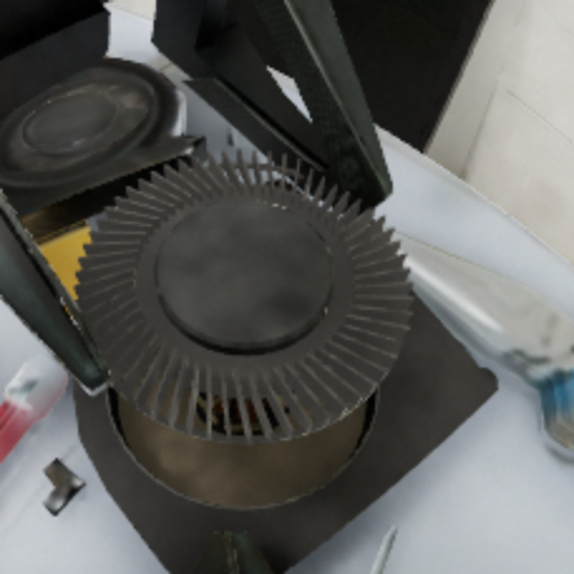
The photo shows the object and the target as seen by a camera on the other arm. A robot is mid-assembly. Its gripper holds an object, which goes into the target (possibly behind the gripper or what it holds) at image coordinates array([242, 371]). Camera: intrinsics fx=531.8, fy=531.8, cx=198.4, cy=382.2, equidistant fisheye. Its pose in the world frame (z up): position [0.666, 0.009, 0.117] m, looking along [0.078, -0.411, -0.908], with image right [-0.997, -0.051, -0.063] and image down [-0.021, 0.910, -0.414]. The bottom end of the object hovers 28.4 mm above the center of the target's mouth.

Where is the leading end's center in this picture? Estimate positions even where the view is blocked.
(244, 282)

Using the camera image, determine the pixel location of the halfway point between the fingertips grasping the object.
(249, 271)

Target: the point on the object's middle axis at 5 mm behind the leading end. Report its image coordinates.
(244, 265)

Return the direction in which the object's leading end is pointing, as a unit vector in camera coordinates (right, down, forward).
[0.06, 0.38, 0.92]

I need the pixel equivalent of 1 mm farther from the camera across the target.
4.1

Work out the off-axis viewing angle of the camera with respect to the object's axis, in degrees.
33.4°

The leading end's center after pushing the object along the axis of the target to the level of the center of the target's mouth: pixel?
(242, 355)

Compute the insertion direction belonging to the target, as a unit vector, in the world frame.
[0.00, 0.00, -1.00]

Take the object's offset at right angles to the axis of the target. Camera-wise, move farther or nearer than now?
Nearer

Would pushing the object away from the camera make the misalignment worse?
Yes

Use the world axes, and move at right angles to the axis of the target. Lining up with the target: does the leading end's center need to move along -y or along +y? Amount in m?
+y, 0.004 m

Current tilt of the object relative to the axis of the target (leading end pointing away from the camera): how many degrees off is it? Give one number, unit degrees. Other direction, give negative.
+1.9

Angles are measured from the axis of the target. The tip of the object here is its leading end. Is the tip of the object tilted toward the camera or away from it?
away
